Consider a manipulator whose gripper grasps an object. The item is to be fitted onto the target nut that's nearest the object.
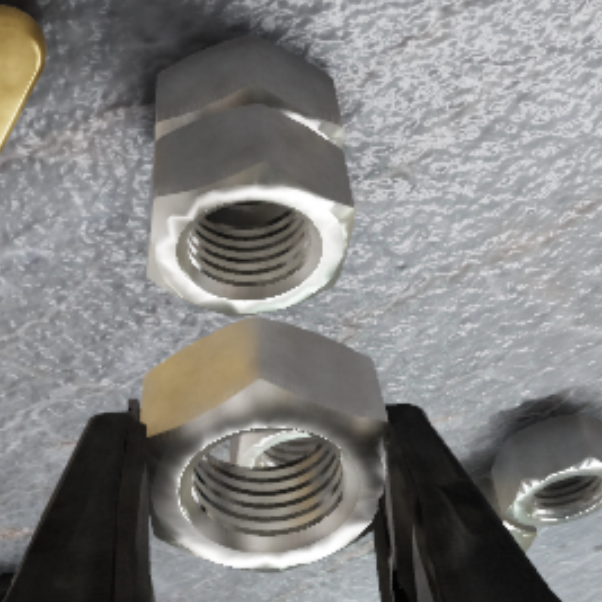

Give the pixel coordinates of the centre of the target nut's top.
[248, 252]
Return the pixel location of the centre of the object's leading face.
[261, 410]
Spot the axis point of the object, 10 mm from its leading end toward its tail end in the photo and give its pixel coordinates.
[267, 473]
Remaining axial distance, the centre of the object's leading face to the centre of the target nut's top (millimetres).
20.7 mm
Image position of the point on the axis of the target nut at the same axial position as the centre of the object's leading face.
[258, 394]
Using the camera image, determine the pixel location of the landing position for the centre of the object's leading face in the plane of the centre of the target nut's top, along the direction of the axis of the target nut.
[250, 270]
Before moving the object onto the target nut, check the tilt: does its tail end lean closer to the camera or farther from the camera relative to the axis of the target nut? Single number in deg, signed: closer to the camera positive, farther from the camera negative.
15
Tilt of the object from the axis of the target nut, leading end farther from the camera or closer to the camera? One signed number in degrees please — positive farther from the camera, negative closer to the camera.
15
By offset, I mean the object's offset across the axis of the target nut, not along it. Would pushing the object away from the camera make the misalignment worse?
Yes
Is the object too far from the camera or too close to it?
Too far from the camera, by 3.1 mm.
